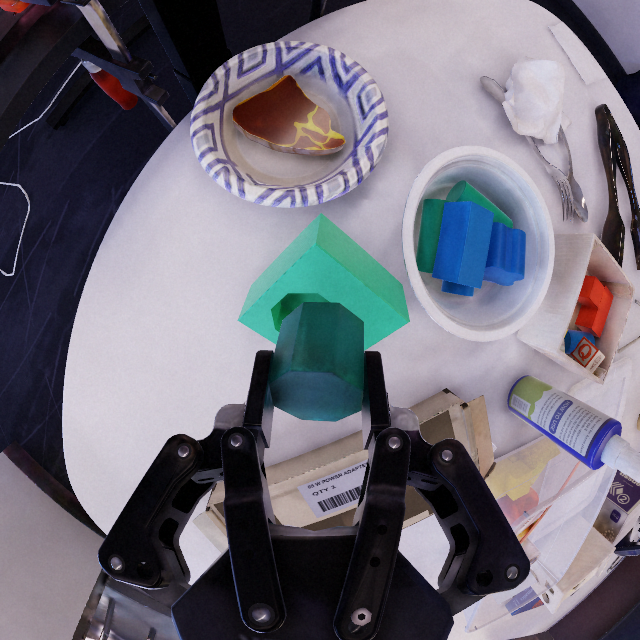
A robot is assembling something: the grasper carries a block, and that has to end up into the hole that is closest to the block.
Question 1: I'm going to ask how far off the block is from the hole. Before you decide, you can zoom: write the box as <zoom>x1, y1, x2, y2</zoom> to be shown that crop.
<zoom>210, 180, 470, 440</zoom>
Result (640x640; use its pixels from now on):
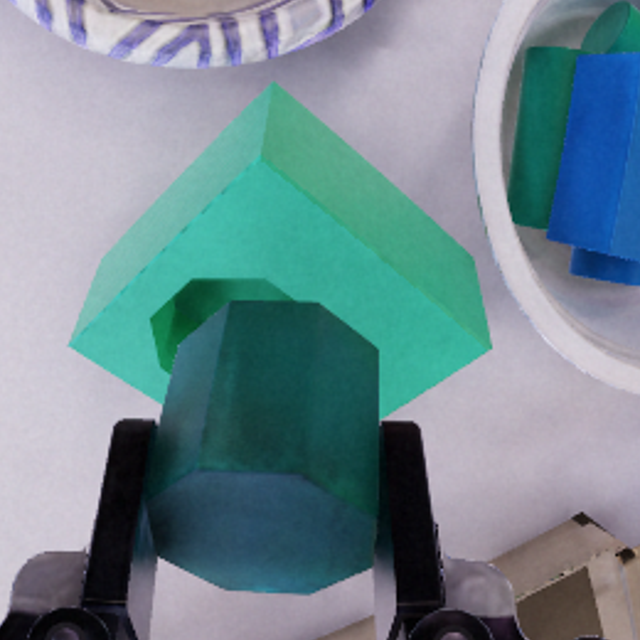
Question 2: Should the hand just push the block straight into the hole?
No. Shift the block 10.2 mm left and 19.6 mm farther from the camera. Then push it straight in.
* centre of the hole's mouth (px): [236, 344]
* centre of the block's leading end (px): [279, 373]
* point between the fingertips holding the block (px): [264, 443]
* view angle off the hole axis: 44 degrees
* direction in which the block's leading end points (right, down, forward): [0.10, -0.69, 0.72]
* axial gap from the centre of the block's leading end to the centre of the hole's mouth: 27.4 mm
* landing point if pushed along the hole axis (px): [287, 287]
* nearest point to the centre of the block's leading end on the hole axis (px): [223, 430]
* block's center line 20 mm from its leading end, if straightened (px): [272, 451]
